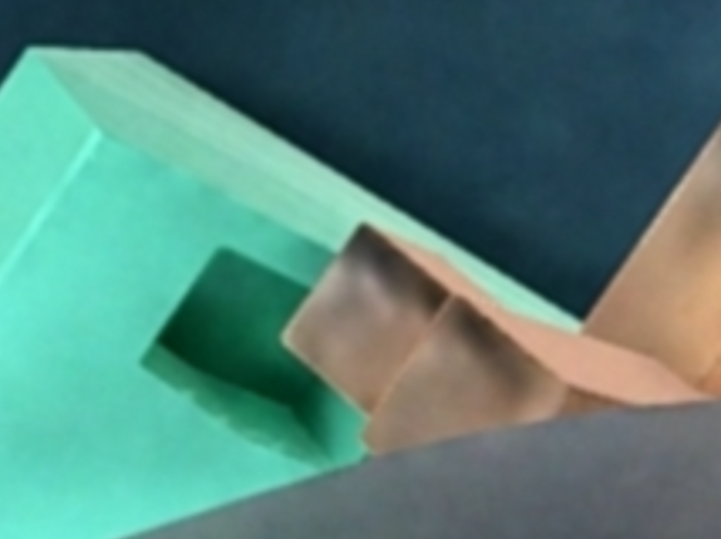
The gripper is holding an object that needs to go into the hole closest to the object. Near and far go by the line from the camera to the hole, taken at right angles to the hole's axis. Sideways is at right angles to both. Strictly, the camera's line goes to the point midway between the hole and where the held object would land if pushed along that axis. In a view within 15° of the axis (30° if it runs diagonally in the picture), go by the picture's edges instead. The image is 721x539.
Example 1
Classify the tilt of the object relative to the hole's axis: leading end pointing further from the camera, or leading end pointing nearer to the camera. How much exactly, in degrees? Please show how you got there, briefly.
Leading end at (396, 322)
10 mm back along its center line: (460, 376)
If it were straight, that would be at (441, 368)
The difference has a component of 21.9 px further from the camera
At about 8.08 px/mm, that's 21.9 / 8.08 = 2.7 mm
Its rear end leans asin(2.7 / 10) = 16° that way, so its leading end points nearer to the camera
=> Nearer, 16°
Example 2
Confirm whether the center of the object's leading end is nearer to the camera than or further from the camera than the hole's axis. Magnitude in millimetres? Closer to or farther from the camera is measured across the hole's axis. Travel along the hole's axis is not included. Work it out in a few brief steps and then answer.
Leading end at (396, 322), hole at (286, 368)
Gap along the axis ≈ 9.1 mm
Pushed straight in, it lands at (359, 282)
Its miss has a component of 17.3 px nearer to the camera
Scale that way ≈ 7.98 px/mm
Offset = 17.3 / 7.98 = 2.2 mm
=> Nearer, 2.2 mm
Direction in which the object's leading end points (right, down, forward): [-0.72, -0.49, 0.50]
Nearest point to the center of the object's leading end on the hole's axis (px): (321, 410)
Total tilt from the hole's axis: 17°
